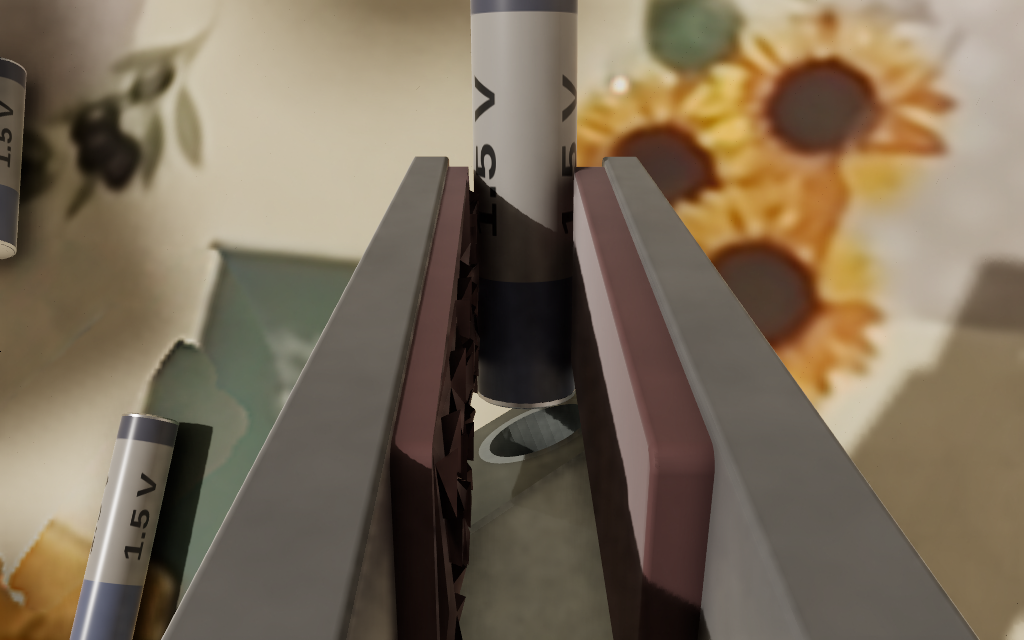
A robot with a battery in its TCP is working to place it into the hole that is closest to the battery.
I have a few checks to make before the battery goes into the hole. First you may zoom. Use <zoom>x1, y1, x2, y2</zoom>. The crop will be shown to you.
<zoom>200, 0, 760, 560</zoom>
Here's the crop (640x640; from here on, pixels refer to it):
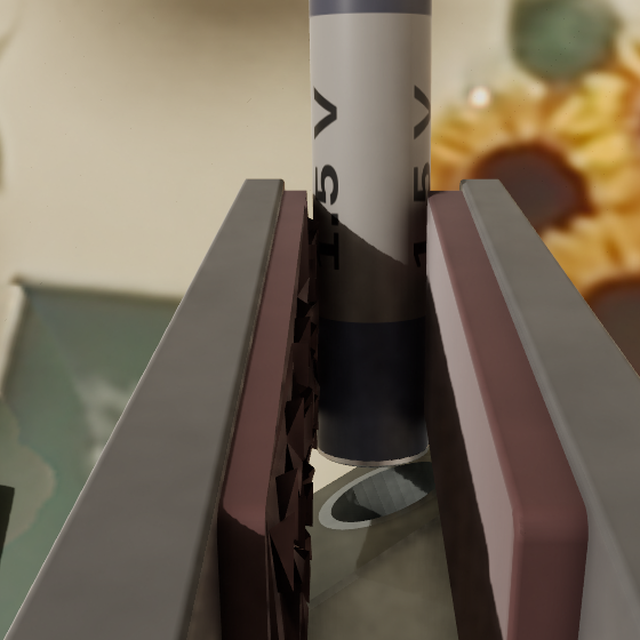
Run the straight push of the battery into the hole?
Not yet. Tilt the battery's rear end 20.7 deg left, pivoting on its leading end. Then push it straight in.
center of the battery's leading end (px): (372, 462)
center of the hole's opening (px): (387, 490)
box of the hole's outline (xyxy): [331, 461, 444, 522]
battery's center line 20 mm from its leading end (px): (371, 246)
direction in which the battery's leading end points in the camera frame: [0.01, 0.97, 0.24]
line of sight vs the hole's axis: 69.7 deg
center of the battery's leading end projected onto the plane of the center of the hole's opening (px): (385, 493)
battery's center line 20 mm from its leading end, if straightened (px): (290, 261)
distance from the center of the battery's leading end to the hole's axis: 0 mm
